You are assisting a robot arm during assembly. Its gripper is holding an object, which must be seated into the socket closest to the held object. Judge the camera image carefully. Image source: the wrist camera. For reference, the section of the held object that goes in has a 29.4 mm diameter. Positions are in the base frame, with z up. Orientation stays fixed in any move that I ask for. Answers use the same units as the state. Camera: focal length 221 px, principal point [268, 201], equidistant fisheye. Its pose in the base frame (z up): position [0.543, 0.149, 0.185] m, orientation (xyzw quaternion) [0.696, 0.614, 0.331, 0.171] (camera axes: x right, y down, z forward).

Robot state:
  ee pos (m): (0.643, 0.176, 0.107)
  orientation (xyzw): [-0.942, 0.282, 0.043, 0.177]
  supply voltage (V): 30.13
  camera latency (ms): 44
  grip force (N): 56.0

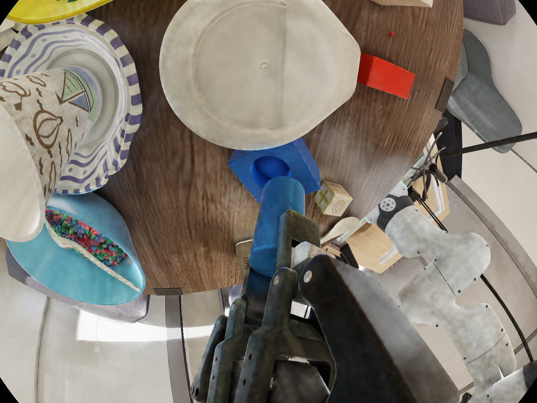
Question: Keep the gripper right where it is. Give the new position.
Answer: (0.643, 0.176, 0.107)

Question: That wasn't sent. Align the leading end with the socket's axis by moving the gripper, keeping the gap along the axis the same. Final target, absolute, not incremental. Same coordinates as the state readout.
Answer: (0.643, 0.164, 0.102)
